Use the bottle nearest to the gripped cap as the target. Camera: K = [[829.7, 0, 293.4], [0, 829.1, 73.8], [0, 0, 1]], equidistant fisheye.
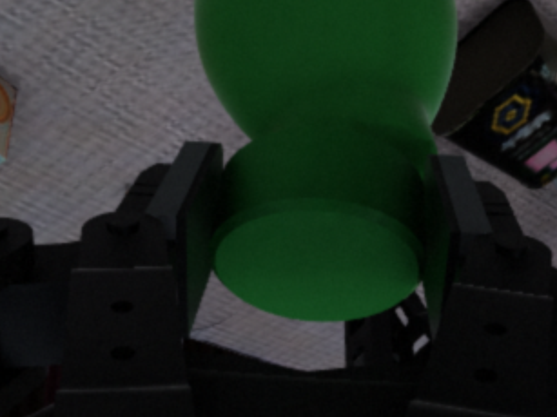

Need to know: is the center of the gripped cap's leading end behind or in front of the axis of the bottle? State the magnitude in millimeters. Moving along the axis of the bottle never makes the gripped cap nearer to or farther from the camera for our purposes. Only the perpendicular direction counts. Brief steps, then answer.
Leading end at (321, 196), bottle at (360, 183)
Gap along the axis ≈ 5.6 mm
Pushed straight on, it lands at (318, 175)
Its miss has a component of 16.4 px toward the viewer
Scale that way ≈ 3.18 px/mm
Offset = 16.4 / 3.18 = 5.2 mm
Answer: 5.2 mm in front

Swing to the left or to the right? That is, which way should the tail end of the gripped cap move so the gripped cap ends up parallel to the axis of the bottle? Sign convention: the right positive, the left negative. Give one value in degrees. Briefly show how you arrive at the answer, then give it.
Leading end at (321, 196)
10 mm back along its center line: (318, 238)
If it were straight, that would be at (328, 237)
The difference has a component of 9.6 px to the left
At about 5.36 px/mm, that's 9.6 / 5.36 = 1.8 mm
Its tail end leans asin(1.8 / 10) = 10° that way, so its leading end points to the right
Answer: +10

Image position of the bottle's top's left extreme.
(280, 198)

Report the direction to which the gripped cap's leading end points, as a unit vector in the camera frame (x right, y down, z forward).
[0.08, -0.69, 0.72]

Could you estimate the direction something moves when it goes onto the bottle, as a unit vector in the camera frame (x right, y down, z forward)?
[-0.10, -0.67, 0.74]

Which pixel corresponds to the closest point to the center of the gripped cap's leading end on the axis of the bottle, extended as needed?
(364, 205)
